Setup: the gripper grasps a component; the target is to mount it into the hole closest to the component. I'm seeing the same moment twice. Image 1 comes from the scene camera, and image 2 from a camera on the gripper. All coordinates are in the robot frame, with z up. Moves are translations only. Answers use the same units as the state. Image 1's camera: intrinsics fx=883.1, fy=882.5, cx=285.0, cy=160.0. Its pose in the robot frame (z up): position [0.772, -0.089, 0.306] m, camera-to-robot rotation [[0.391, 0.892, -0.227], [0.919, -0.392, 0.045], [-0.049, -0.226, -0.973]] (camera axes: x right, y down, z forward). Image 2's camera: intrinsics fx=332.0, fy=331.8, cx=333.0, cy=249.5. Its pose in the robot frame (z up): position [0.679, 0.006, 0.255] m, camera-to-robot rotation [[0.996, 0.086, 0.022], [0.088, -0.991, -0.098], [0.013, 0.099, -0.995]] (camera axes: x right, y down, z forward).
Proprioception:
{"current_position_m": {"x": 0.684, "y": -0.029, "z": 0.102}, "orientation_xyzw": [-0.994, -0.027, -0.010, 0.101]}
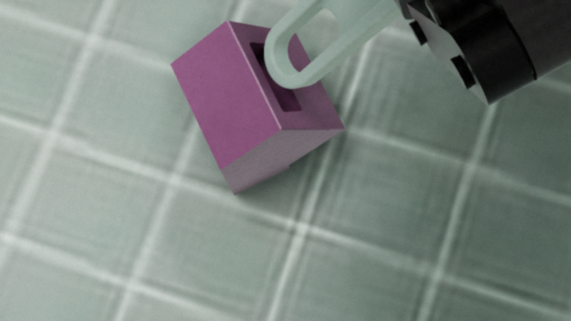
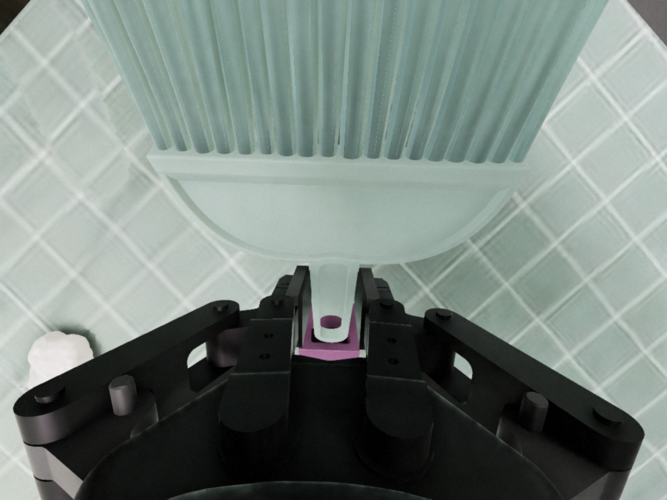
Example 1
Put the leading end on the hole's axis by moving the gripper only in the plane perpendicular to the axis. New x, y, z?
{"x": 0.684, "y": -0.027, "z": 0.099}
